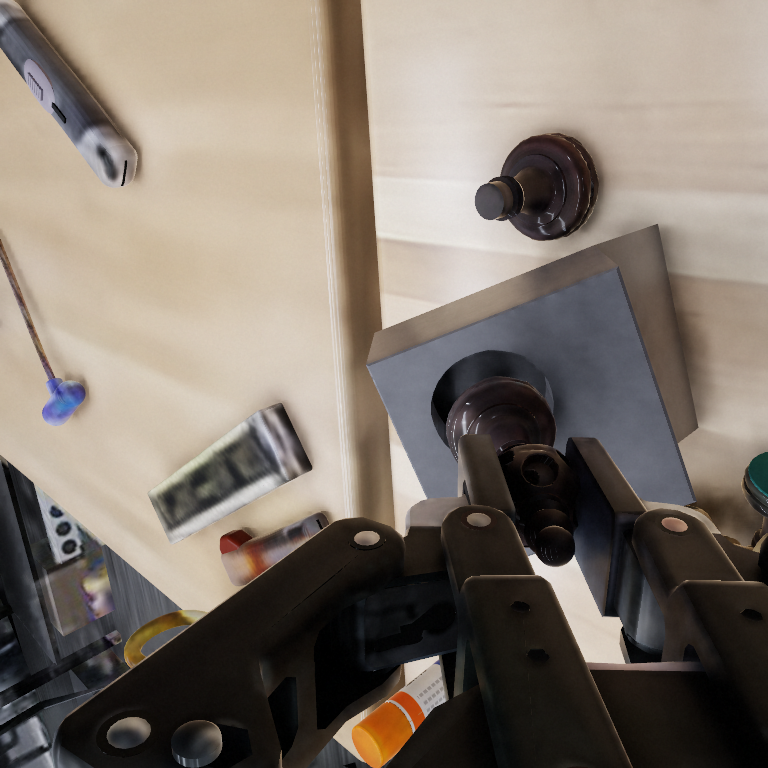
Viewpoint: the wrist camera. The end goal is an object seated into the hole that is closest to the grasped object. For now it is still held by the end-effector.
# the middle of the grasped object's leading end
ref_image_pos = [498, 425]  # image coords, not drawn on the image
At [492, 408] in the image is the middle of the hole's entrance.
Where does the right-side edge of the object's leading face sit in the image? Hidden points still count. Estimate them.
[550, 413]
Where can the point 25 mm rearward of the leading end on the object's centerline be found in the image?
[516, 460]
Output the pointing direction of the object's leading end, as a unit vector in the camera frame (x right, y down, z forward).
[-0.03, -0.28, 0.96]
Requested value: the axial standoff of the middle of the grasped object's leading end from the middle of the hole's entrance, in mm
5
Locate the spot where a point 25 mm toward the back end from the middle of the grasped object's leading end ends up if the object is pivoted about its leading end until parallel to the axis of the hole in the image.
[506, 466]
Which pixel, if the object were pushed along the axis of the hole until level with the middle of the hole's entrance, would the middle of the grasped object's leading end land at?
[496, 419]
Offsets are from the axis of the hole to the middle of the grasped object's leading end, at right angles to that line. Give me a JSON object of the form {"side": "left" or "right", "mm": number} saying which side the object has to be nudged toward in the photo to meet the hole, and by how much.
{"side": "left", "mm": 1}
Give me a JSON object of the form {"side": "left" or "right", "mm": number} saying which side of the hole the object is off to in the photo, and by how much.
{"side": "right", "mm": 1}
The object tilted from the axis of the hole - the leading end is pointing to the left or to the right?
left
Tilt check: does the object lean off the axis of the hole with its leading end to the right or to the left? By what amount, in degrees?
6° left
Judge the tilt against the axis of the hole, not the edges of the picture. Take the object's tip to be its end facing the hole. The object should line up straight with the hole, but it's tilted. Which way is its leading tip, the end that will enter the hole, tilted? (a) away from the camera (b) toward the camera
a
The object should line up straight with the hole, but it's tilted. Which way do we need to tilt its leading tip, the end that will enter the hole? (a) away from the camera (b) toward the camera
b
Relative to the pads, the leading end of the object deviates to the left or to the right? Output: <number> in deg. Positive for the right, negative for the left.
-2
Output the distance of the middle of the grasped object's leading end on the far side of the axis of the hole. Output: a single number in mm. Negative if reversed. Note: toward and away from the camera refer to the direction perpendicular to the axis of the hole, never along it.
3
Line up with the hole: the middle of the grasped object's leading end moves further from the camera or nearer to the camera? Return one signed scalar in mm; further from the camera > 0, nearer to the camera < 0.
-3
